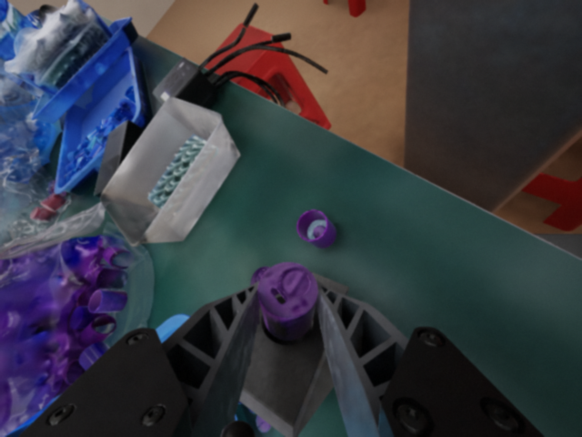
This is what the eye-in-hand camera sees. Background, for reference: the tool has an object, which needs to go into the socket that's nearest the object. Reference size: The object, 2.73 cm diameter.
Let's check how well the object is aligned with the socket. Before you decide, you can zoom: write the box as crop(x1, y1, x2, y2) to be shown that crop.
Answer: crop(220, 250, 350, 380)
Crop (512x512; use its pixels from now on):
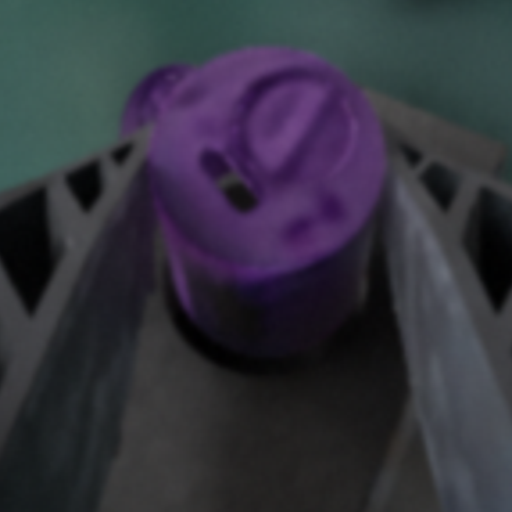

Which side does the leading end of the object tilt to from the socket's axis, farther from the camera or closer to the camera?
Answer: Farther

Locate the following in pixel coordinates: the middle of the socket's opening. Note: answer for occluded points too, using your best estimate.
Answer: (264, 268)

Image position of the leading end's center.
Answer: (269, 249)

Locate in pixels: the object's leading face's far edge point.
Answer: (267, 156)

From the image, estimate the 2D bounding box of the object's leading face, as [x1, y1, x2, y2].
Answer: [171, 157, 366, 357]

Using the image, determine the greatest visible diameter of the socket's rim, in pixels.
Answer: 206

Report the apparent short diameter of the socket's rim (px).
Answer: 194

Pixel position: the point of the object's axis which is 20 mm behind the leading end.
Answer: (267, 186)

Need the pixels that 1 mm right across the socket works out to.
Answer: 7.0

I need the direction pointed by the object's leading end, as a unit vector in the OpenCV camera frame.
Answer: [0.00, 0.70, 0.72]

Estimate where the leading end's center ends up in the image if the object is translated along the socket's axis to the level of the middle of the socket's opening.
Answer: (269, 265)

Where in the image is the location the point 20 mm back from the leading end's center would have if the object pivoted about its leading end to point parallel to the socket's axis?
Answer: (267, 158)
